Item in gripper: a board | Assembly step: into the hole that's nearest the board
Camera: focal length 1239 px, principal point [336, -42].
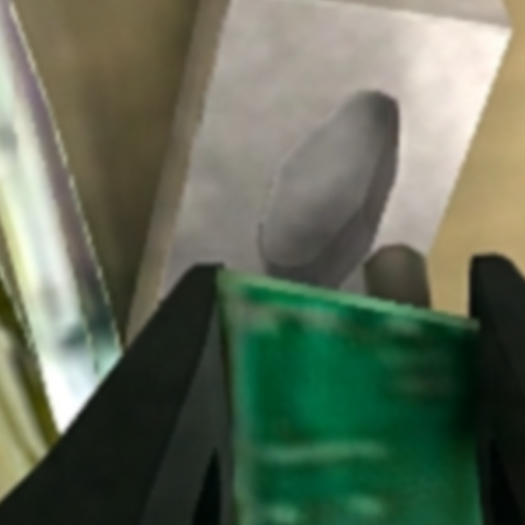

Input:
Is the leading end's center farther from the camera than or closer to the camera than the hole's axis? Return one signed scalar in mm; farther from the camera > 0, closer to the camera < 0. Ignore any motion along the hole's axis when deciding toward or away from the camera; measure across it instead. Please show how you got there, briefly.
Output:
Leading end at [348, 350], hole at [325, 209]
Gap along the axis ≈ 13.8 mm
Pushed straight in, it lands at [335, 246]
Its miss has a component of 37.8 px farther from the camera
Scale that way ≈ 7.24 px/mm
Offset = 37.8 / 7.24 = 5.2 mm
Answer: 5.2

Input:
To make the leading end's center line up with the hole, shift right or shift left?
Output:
left
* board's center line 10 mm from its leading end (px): [359, 439]
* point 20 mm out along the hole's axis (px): [343, 366]
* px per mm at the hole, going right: 9.9
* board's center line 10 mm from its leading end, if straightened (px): [360, 440]
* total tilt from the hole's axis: 1 degree
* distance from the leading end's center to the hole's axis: 5.3 mm
